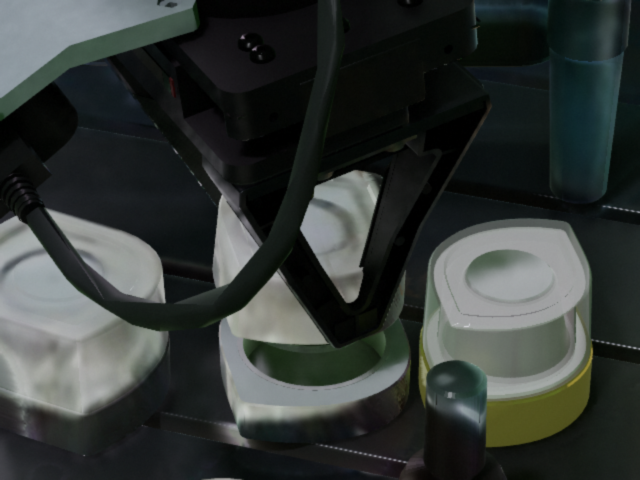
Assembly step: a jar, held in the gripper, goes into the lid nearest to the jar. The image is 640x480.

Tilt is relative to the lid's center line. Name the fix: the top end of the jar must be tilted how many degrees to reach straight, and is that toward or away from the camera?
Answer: 2 degrees toward the camera
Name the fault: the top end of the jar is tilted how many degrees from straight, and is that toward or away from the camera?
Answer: 2 degrees away from the camera
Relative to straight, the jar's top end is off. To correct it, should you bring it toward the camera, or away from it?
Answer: toward
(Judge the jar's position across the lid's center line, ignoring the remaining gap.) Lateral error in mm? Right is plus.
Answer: -2.4 mm
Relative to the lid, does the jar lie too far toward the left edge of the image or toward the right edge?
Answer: It lies too far toward the left edge.
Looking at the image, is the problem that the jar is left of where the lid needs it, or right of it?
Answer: It's left of it.
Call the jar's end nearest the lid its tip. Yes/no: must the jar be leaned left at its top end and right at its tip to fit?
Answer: yes
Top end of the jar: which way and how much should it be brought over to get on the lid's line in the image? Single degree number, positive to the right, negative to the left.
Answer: -4°
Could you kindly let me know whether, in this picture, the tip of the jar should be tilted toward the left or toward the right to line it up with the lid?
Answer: The tip should be tilted toward the right.
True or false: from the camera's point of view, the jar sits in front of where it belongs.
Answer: False
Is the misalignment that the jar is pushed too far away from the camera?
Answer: Yes
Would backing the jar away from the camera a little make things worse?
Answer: Yes
